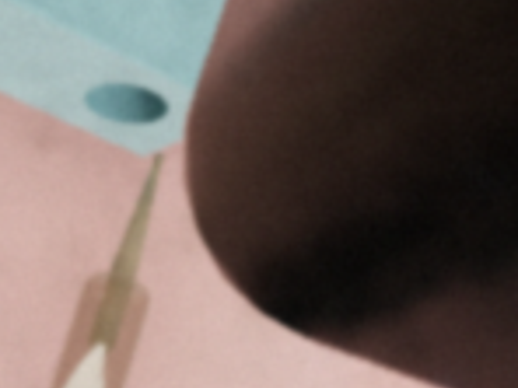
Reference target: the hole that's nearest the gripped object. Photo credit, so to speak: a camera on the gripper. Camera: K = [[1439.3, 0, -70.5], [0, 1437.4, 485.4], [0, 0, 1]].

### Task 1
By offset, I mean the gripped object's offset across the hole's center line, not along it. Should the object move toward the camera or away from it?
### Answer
toward
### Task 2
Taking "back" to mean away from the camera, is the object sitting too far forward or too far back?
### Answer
too far back
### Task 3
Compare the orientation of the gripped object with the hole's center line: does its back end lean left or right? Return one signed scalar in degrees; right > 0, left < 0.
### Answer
-7
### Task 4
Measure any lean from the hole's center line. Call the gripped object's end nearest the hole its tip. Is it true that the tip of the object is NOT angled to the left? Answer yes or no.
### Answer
yes
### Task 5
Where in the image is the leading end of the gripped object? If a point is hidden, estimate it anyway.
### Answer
(160, 154)
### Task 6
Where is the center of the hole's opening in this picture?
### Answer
(126, 104)
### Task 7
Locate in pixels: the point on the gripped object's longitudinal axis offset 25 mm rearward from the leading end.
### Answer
(98, 352)
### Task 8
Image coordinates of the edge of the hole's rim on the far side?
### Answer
(123, 123)
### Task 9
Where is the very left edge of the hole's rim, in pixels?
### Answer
(84, 98)
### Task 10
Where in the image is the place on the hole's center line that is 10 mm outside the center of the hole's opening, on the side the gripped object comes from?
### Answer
(111, 186)
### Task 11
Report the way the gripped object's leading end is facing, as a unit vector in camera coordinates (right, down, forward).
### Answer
[0.31, -0.92, 0.23]
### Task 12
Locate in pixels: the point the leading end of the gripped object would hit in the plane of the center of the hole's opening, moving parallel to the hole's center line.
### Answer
(166, 120)
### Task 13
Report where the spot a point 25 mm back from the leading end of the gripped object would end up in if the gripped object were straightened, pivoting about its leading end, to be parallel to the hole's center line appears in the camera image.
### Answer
(124, 363)
